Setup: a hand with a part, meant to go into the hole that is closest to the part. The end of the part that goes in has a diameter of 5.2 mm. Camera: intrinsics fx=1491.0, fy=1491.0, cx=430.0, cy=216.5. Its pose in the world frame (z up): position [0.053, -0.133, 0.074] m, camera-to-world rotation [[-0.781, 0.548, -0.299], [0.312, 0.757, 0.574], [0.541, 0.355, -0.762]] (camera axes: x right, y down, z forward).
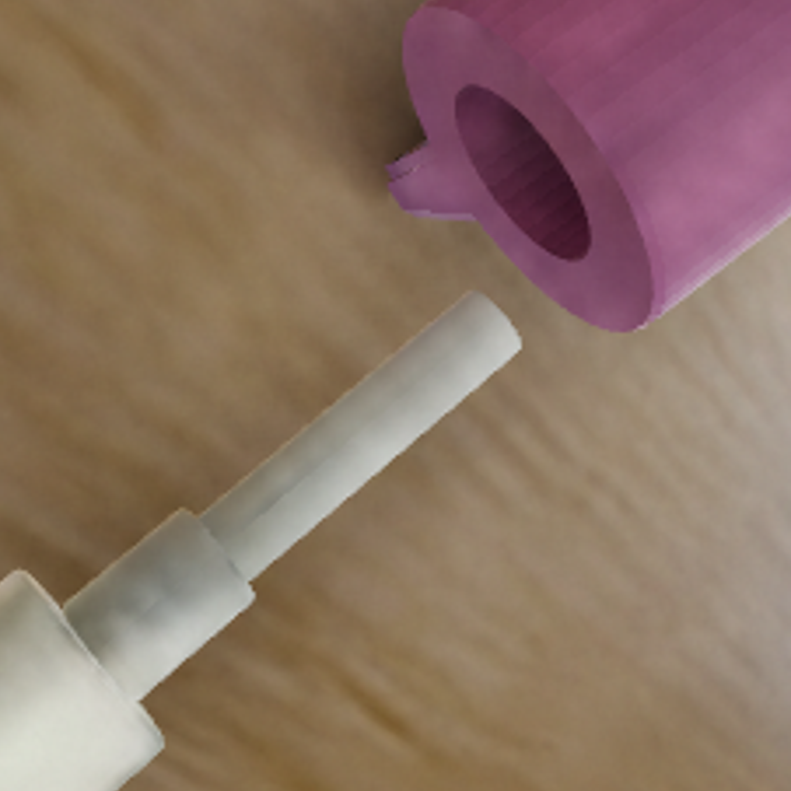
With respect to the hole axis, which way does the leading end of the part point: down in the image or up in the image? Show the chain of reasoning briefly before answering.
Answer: Leading end at (494, 320)
20 mm back along its center line: (158, 601)
If it were straight, that would be at (142, 580)
The difference has a component of 26.1 px down in the image
At about 22.94 px/mm, that's 26.1 / 22.94 = 1.1 mm
Its back end leans asin(1.1 / 20) = 3° that way, so its leading end points up in the image
Answer: Up
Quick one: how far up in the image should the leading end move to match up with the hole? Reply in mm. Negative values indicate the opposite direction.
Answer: +5.0
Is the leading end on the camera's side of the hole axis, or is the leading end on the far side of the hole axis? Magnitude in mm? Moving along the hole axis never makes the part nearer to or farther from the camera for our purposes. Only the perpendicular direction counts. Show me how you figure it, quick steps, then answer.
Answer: Leading end at (494, 320), hole at (520, 174)
Gap along the axis ≈ 5.8 mm
Pushed straight in, it lands at (586, 252)
Its miss has a component of 7.7 px towards the camera
Scale that way ≈ 7.4 px/mm
Offset = 7.7 / 7.4 = 1.0 mm
Answer: 1.0 mm to the camera's side
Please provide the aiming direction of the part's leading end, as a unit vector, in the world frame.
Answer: [-1.00, -0.05, -0.02]
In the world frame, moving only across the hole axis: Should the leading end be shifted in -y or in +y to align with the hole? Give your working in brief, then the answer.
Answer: Move down in the image ≈ -5.0 mm, along [0.00, 0.77, 0.64]
Move away from the camera ≈ 1.0 mm, along [0.00, 0.64, -0.77]
y: -5.0 × 0.77 + 1.0 × 0.64 = -3.2 mm
Answer: -y
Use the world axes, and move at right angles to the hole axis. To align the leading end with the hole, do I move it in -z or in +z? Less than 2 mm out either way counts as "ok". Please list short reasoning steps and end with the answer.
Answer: Move down in the image ≈ -5.0 mm, along [0.00, 0.77, 0.64]
Move away from the camera ≈ 1.0 mm, along [0.00, 0.64, -0.77]
z: -5.0 × 0.64 + 1.0 × -0.77 = -4.0 mm
Answer: -z
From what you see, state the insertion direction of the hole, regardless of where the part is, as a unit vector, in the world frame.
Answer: [-1.00, 0.00, 0.00]
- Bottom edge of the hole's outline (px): (582, 259)
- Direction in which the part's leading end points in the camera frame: [0.75, -0.60, 0.29]
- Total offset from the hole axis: 5.1 mm
